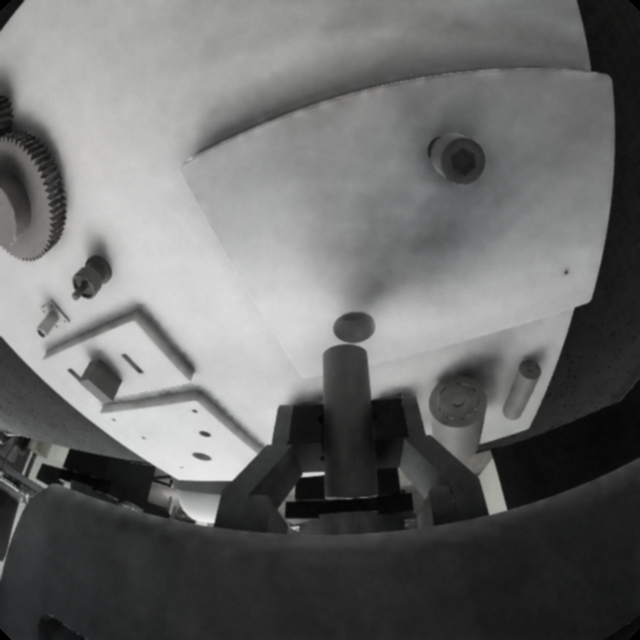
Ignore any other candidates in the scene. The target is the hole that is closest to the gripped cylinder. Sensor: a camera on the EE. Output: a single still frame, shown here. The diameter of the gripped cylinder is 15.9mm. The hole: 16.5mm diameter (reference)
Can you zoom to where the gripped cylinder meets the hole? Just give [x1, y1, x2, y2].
[190, 230, 470, 510]
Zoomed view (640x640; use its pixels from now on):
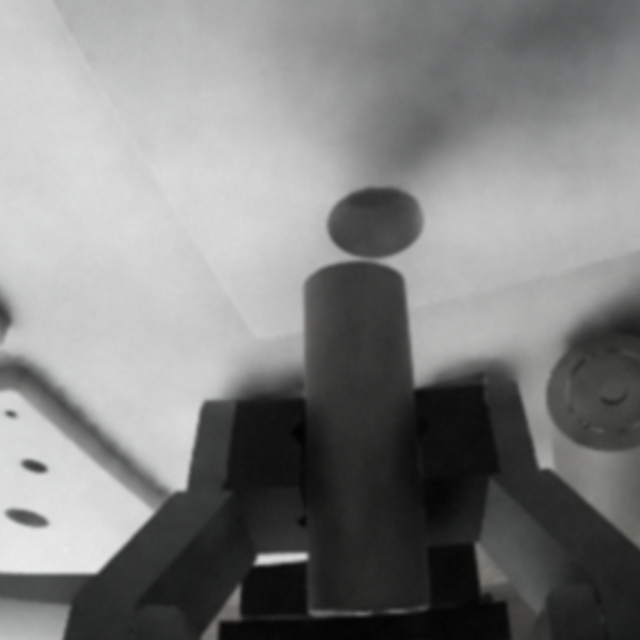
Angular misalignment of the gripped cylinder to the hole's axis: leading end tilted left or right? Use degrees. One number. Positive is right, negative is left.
1
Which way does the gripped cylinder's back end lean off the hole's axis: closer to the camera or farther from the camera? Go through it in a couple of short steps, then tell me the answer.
Leading end at (353, 284)
30 mm back along its center line: (363, 475)
If it were straight, that would be at (364, 456)
The difference has a component of 24.5 px farther from the camera
At about 3.34 px/mm, that's 24.5 / 3.34 = 7.3 mm
Its back end leans asin(7.3 / 30) = 14° that way, so its leading end points closer to the camera
Answer: farther
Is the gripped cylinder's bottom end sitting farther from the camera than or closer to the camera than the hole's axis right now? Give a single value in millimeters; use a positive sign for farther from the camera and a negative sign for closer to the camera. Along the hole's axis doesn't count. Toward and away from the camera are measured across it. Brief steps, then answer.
Leading end at (353, 284), hole at (376, 224)
Gap along the axis ≈ 15.4 mm
Pushed straight in, it lands at (349, 217)
Its miss has a component of 9.7 px closer to the camera
Scale that way ≈ 4.25 px/mm
Offset = 9.7 / 4.25 = 2.3 mm
Answer: -2.3
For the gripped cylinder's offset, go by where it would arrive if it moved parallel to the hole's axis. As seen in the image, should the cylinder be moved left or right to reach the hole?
Right
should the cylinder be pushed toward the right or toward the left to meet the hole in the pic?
toward the right
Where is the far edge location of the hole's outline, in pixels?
(379, 258)
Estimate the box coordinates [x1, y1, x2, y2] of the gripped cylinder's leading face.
[302, 259, 404, 306]
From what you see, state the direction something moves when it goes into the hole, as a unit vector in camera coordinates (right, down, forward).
[0.00, -0.66, 0.75]
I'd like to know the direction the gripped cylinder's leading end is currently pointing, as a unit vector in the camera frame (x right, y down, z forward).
[-0.01, -0.83, 0.56]
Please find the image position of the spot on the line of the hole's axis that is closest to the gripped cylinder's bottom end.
(383, 291)
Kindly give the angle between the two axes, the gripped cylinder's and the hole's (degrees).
14°
